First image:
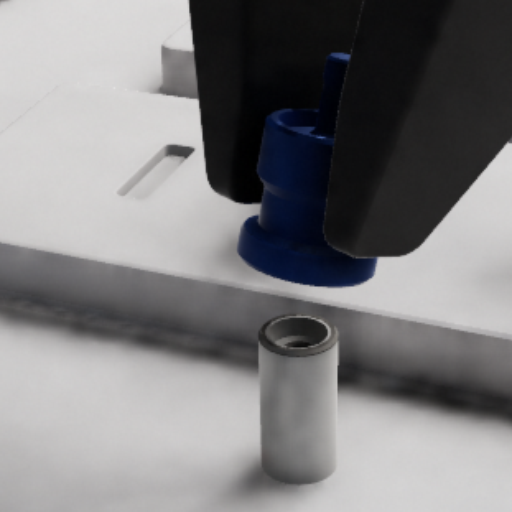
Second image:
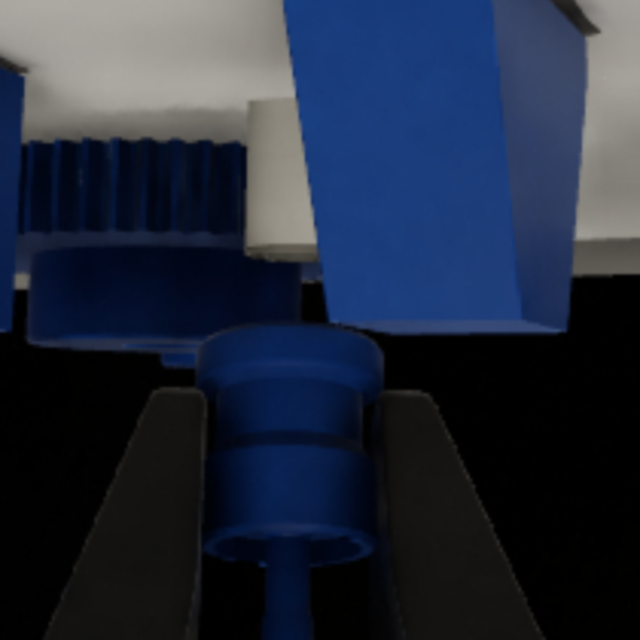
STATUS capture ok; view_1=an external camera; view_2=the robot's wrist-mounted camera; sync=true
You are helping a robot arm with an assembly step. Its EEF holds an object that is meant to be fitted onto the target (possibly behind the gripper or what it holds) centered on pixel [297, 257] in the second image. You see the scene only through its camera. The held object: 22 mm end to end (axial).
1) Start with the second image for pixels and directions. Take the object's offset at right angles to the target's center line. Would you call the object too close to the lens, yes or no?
Yes
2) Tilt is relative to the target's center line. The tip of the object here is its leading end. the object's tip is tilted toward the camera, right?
no
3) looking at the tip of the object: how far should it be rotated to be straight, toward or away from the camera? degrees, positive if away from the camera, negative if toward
-15°
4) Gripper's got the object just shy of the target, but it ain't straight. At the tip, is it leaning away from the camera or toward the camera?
Away
